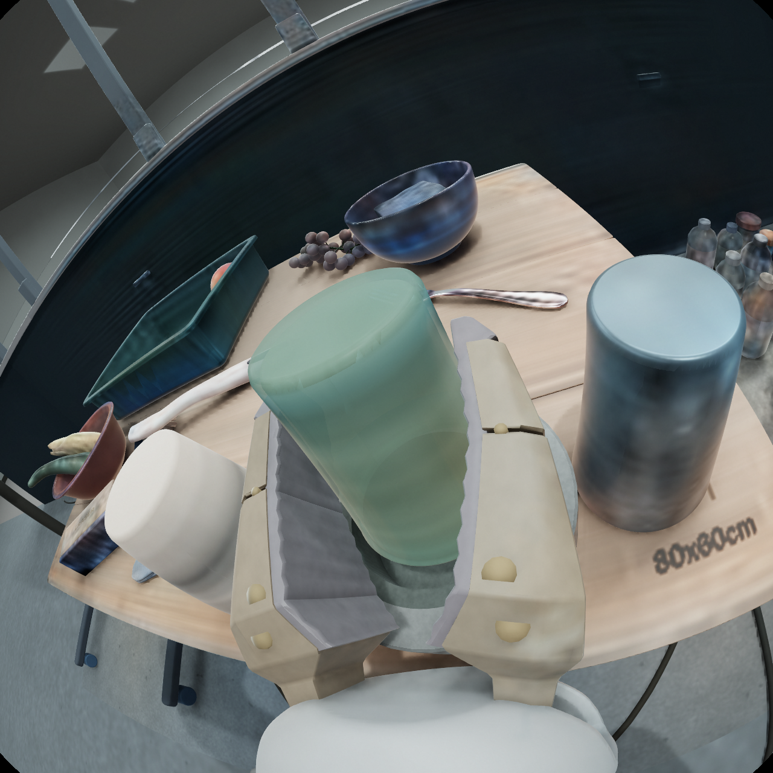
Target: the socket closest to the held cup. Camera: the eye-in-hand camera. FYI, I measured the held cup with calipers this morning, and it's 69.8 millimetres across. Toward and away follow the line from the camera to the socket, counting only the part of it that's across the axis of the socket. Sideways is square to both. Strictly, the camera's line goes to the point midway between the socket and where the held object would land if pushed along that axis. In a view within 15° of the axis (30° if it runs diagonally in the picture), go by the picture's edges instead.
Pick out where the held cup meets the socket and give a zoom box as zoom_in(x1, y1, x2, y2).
zoom_in(240, 270, 640, 670)
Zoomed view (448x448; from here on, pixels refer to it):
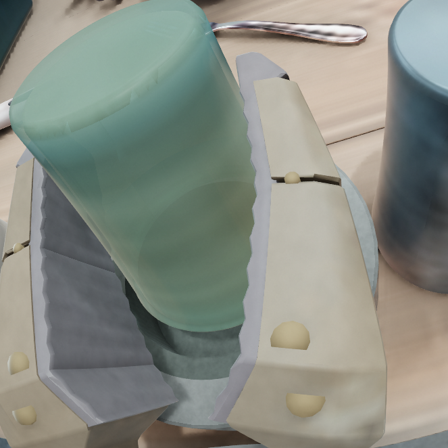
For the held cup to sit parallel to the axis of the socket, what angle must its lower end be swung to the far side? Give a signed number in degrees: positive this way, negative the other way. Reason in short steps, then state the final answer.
If it were straight, the held cup would be seen about 33° from end-on
It's seen about 40° from end-on
Its top leans 40 - 33 = 7° to the far side, so its lower end points to the near side
Answer: 7
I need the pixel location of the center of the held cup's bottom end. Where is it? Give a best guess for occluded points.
(217, 244)
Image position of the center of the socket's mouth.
(209, 262)
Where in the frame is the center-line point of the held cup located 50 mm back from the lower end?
(157, 150)
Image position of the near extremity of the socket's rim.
(268, 332)
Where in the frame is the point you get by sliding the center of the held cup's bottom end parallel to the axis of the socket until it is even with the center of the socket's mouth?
(222, 251)
